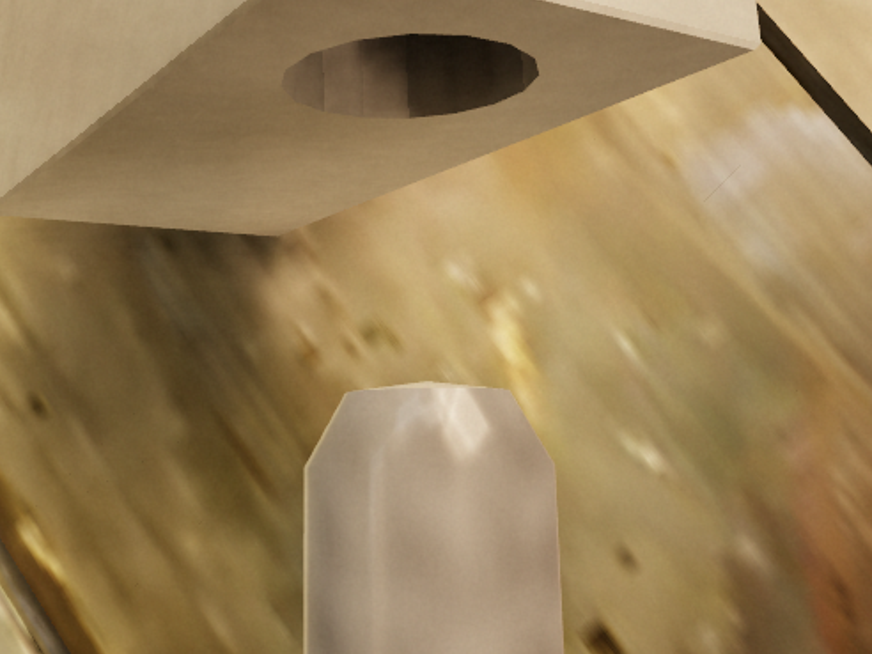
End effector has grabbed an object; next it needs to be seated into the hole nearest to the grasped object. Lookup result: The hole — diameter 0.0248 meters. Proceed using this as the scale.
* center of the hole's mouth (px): [409, 80]
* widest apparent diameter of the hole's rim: 256 px
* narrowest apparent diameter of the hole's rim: 83 px
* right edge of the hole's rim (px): [539, 73]
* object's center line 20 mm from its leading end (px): [432, 598]
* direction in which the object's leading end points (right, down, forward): [-0.01, -0.97, 0.22]
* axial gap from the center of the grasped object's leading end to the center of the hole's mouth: 28.6 mm
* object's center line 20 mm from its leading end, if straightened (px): [438, 598]
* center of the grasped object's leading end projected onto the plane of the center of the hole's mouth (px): [413, 100]

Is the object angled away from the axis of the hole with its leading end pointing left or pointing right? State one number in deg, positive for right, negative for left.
1

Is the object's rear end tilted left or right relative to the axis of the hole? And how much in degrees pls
left, 1°

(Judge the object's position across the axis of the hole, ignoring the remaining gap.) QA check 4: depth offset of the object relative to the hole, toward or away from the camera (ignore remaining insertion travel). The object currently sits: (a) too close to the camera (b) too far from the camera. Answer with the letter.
b

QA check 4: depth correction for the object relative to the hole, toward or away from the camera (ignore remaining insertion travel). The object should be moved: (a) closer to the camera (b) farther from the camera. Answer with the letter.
a
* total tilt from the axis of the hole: 1°
